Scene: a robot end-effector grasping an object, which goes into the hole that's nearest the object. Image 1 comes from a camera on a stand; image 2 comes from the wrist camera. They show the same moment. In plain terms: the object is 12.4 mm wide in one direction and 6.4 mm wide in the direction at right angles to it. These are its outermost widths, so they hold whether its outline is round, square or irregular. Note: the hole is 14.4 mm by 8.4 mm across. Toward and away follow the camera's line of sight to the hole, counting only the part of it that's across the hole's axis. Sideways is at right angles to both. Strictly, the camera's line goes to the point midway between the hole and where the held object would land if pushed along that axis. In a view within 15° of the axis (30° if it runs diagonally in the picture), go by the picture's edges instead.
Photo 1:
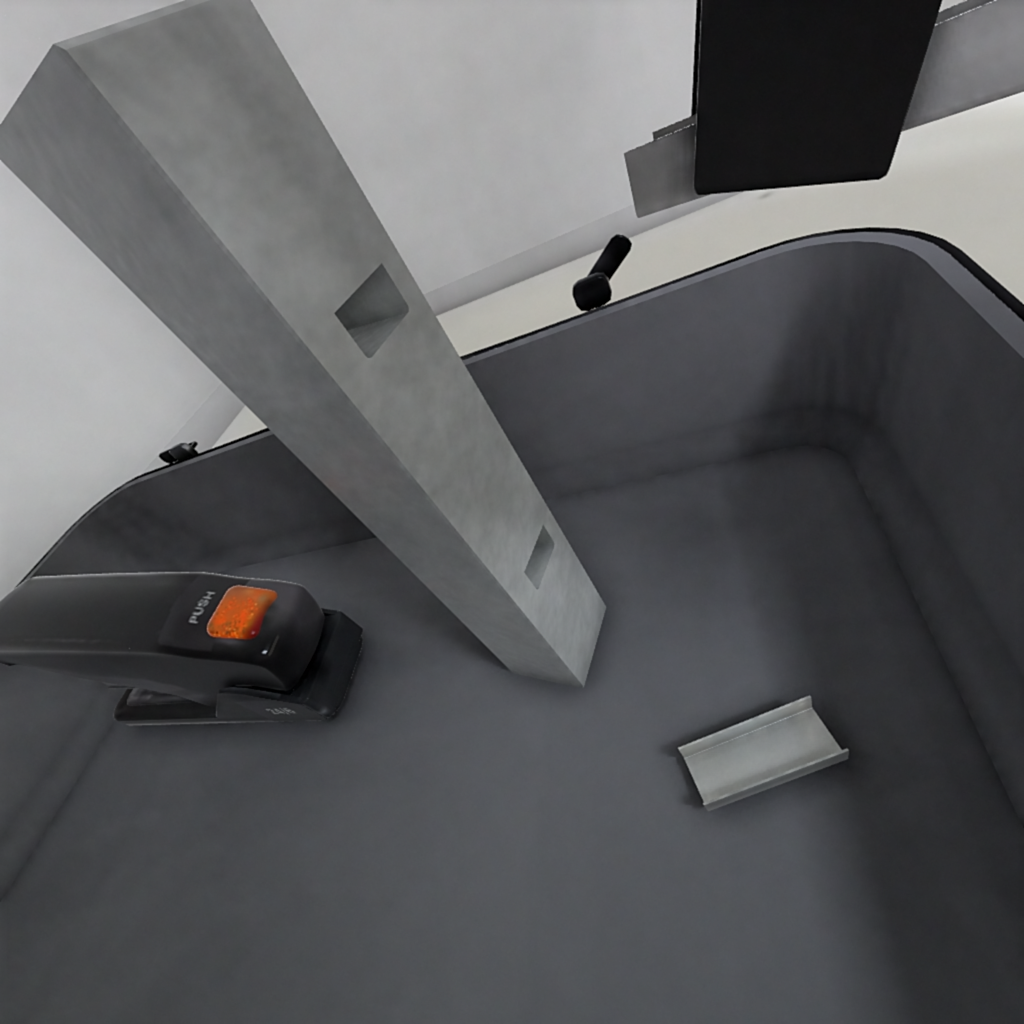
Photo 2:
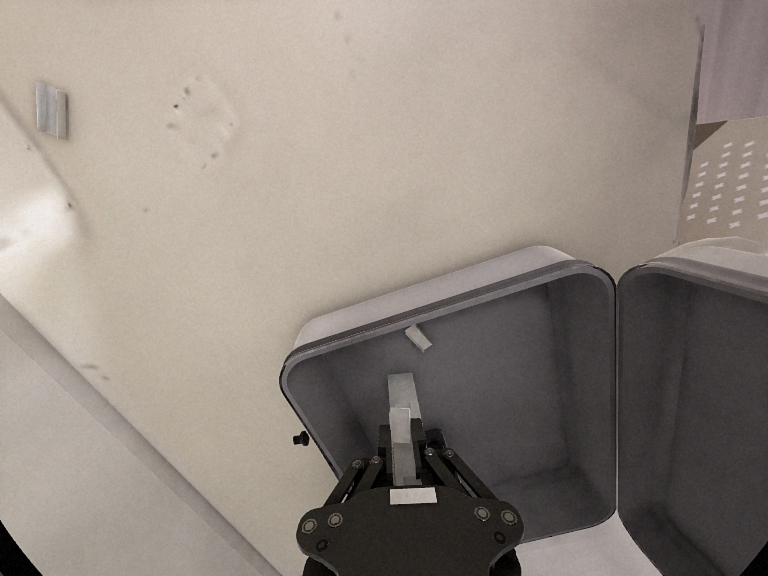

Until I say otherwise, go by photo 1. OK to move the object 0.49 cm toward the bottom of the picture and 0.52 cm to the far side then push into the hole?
Not yet. That move goes the wrong way. Turn the object 9.9 degrees counterclockwise, as seen from its tail end. Move the object 0.49 cm toward the bottom of the picture and 0.52 cm to the near side. Then slide it straight in.
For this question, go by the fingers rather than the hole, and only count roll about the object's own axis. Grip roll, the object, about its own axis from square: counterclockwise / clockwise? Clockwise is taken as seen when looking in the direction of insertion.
clockwise
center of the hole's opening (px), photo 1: (375, 311)
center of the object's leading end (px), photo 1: (645, 174)
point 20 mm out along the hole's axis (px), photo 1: (475, 279)
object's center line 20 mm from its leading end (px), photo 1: (857, 94)
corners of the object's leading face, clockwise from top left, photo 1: (623, 153), (653, 131), (663, 191), (637, 220)
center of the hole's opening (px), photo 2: (413, 481)
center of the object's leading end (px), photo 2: (401, 446)
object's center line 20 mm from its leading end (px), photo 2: (400, 425)
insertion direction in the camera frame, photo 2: [0.08, 0.90, 0.42]
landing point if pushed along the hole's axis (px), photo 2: (404, 487)
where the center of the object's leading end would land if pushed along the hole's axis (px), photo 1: (383, 271)
